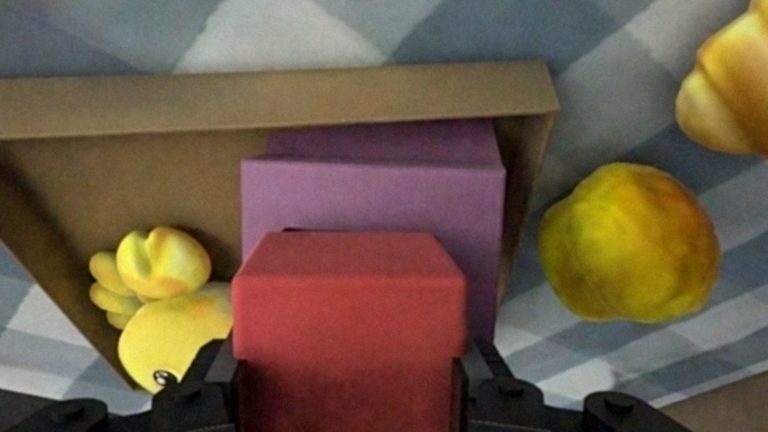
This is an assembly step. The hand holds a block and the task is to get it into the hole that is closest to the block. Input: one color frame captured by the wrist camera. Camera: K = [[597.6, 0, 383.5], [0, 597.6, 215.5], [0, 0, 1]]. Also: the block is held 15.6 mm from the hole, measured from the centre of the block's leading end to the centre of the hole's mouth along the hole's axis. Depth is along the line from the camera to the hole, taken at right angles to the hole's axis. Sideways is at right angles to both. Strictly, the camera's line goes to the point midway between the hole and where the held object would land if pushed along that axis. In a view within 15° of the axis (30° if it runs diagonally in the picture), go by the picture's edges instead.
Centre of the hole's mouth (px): (357, 309)
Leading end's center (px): (348, 314)
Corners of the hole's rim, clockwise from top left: (280, 226), (439, 235), (432, 390), (281, 376)
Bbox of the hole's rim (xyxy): [280, 226, 439, 390]
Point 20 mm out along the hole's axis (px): (345, 332)
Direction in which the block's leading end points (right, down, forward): [-0.07, -0.18, 0.98]
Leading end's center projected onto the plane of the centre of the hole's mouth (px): (357, 297)

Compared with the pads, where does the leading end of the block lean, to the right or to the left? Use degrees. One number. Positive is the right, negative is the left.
0

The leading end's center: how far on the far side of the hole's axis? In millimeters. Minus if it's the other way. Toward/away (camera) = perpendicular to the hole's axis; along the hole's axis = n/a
-3.6

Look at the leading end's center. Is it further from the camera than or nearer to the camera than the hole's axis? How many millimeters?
Nearer, 3.6 mm

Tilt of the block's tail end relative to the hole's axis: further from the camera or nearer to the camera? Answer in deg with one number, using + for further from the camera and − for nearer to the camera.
-6

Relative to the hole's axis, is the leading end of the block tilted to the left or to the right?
Left

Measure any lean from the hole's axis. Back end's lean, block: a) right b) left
a

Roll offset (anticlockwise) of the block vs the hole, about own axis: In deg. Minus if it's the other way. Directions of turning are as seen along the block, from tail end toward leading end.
0
